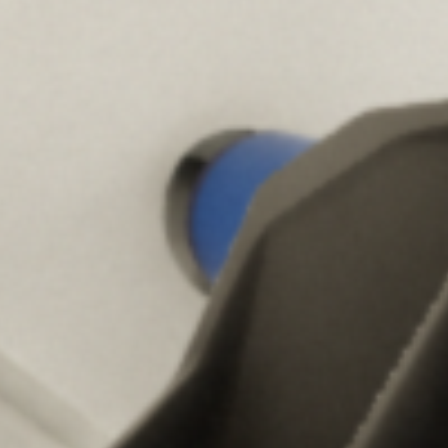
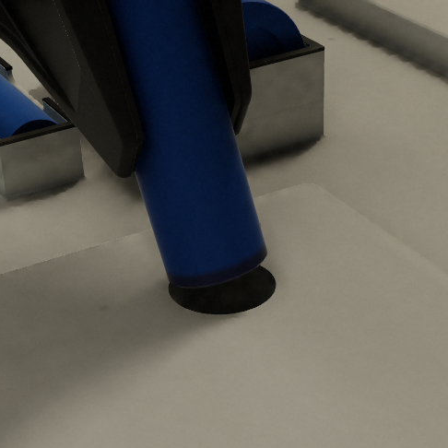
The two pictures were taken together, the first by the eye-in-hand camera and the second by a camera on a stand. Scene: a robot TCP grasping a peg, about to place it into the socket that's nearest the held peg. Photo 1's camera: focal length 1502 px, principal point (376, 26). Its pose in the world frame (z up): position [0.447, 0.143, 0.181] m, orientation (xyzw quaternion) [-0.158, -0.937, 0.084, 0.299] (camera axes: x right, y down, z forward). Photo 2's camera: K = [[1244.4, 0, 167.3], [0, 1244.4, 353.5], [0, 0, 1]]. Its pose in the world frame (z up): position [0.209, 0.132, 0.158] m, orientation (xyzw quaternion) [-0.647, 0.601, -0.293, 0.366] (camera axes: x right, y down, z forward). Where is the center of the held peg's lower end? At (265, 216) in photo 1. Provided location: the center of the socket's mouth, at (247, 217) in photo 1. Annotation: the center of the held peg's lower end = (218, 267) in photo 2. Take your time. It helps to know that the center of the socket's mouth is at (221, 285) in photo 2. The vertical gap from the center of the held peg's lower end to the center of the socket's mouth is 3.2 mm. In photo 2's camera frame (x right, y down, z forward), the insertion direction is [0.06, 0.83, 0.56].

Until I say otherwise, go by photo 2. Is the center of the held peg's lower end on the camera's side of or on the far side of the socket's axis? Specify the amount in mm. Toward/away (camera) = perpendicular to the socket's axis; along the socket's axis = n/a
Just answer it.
0 mm
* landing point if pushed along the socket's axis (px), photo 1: (249, 221)
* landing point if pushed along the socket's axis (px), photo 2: (219, 285)
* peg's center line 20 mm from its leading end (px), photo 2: (183, 146)

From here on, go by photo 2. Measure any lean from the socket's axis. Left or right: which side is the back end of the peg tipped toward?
Left

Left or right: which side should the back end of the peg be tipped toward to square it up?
Right
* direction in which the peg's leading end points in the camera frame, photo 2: [0.28, 0.88, 0.38]
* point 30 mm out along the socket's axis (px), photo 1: (426, 160)

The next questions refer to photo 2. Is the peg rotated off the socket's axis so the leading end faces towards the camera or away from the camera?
towards

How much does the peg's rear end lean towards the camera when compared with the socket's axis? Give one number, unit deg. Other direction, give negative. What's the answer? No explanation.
-11
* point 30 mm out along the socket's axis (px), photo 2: (214, 107)

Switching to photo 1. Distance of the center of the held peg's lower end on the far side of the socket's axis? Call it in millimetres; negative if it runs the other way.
0

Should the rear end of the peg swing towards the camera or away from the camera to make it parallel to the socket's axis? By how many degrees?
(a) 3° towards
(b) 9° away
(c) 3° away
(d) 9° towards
b

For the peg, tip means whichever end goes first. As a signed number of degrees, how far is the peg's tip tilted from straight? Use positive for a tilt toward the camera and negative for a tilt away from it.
-9°
